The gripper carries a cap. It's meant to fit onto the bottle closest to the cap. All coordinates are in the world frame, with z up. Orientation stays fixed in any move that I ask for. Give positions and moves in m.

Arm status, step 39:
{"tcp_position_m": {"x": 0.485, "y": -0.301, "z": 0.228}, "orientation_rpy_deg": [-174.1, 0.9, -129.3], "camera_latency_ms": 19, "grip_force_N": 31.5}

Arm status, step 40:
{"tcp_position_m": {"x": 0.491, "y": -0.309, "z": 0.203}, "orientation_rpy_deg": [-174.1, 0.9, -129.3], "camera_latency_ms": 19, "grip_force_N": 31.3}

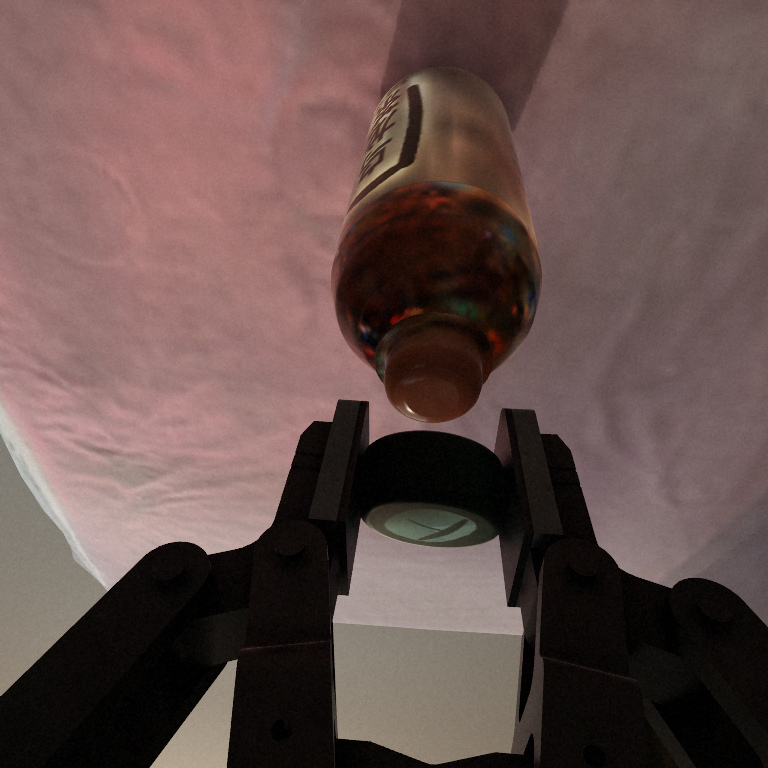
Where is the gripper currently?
{"x": 0.491, "y": -0.309, "z": 0.203}
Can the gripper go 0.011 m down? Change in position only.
{"x": 0.000, "y": 0.000, "z": -0.011}
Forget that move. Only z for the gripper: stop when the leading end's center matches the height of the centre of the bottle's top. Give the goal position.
{"x": 0.491, "y": -0.309, "z": 0.179}
